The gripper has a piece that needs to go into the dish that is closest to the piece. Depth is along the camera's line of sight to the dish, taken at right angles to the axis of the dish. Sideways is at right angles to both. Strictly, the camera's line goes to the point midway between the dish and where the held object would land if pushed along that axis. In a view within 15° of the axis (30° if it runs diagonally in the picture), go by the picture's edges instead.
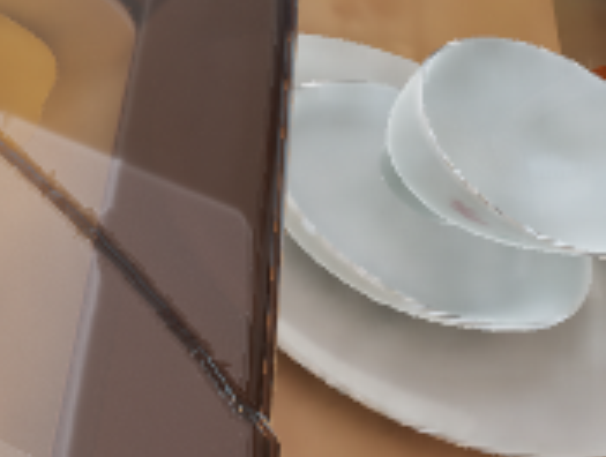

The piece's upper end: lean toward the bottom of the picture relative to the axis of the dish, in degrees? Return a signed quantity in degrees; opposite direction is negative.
7
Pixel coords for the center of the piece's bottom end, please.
[428, 179]
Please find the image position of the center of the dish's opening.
[421, 192]
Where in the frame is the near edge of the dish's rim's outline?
[327, 239]
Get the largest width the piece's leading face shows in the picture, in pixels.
119 px
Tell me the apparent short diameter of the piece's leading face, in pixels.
70 px
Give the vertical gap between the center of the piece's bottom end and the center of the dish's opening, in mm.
4.7 mm
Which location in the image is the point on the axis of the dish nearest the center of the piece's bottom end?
[429, 188]
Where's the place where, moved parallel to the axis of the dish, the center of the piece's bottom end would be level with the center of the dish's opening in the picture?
[421, 183]
